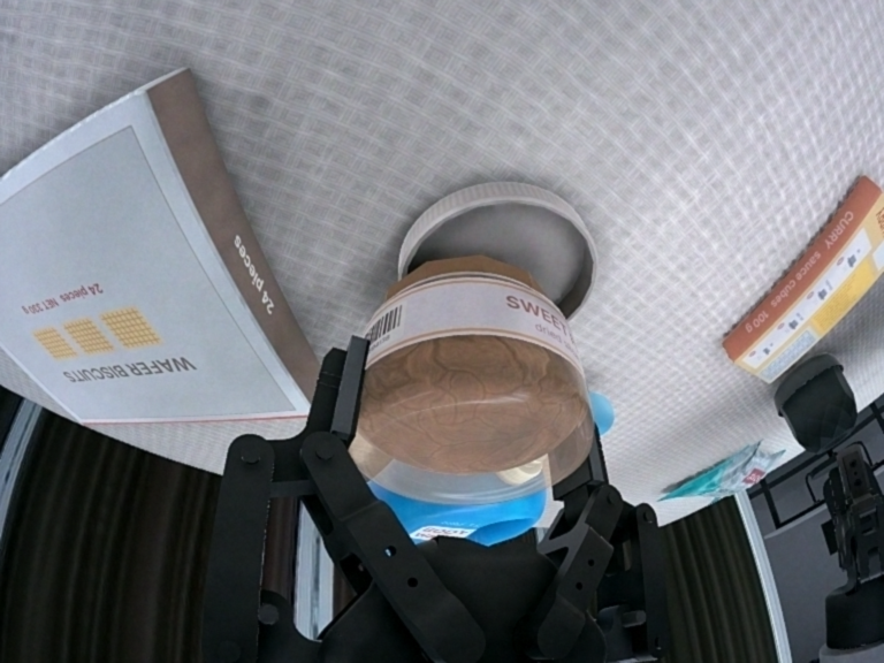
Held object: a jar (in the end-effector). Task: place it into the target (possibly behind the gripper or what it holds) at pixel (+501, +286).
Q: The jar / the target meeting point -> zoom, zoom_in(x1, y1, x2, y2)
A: zoom_in(270, 150, 730, 610)
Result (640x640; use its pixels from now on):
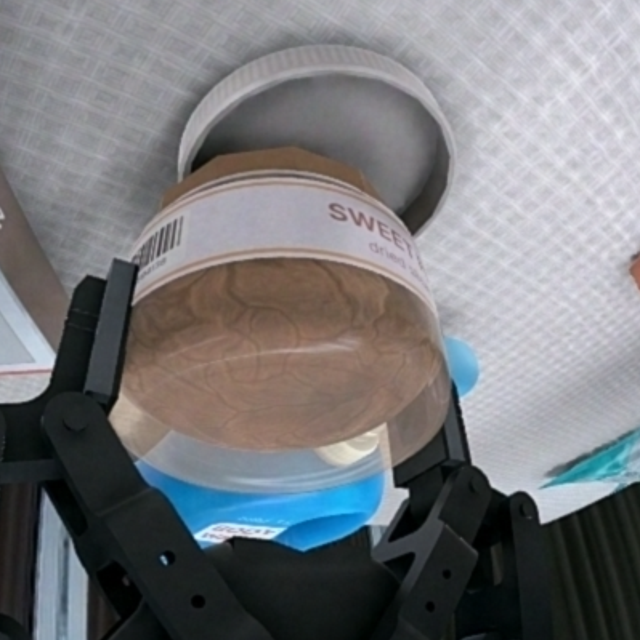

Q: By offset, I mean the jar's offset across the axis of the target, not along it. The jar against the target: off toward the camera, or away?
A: away

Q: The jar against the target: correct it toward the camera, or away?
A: toward the camera

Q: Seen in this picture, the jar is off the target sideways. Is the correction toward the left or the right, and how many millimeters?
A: Toward the right, 18 mm

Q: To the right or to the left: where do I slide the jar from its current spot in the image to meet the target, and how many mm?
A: To the right, 18 mm

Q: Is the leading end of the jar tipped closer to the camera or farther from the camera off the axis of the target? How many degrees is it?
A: farther, 4 degrees

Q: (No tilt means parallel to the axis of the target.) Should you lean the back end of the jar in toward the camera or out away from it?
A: away

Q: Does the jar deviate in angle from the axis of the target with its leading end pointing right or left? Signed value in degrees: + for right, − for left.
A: 3

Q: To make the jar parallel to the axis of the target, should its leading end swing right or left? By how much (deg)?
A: left, 3 degrees
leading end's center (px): (272, 251)
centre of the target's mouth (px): (322, 190)
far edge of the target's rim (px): (333, 274)
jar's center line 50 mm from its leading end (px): (279, 392)
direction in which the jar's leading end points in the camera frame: [0.01, -0.69, 0.72]
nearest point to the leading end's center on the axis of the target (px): (325, 203)
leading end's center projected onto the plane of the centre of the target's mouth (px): (270, 238)
